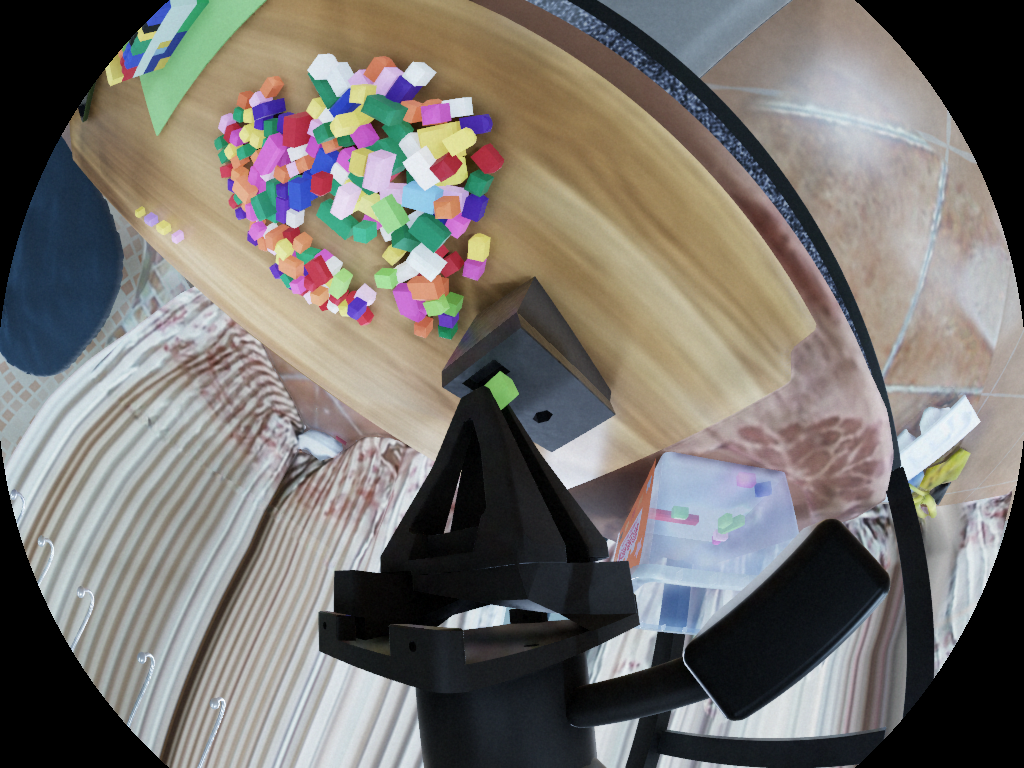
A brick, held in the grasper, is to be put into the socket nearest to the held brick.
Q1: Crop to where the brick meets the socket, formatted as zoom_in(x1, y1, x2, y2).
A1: zoom_in(430, 330, 550, 450)
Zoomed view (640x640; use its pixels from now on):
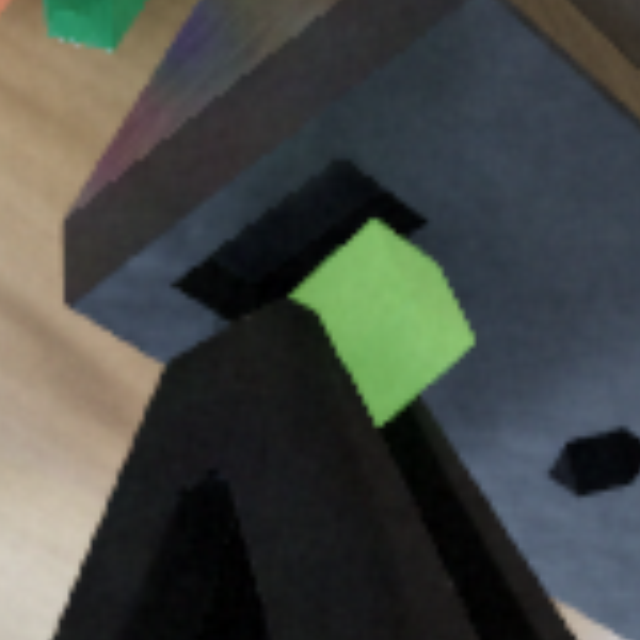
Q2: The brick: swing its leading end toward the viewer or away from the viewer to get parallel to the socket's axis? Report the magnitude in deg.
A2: toward, 4°
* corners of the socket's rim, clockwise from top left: [170, 284], [341, 155], [429, 222], [260, 342]
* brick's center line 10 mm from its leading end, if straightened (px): [350, 402]
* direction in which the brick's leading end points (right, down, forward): [-0.31, -0.63, 0.71]
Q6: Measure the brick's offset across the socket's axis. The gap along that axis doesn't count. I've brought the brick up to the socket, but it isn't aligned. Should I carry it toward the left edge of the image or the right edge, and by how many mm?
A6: The left edge, 2 mm
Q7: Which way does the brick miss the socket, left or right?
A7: right
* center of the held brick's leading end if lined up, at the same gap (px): [309, 313]
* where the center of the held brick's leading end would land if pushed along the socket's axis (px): [323, 247]
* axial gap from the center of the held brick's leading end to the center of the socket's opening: 7 mm
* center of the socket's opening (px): [299, 253]
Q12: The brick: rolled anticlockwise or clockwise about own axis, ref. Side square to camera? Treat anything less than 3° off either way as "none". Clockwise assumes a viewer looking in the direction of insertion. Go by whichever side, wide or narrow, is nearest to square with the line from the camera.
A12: anticlockwise
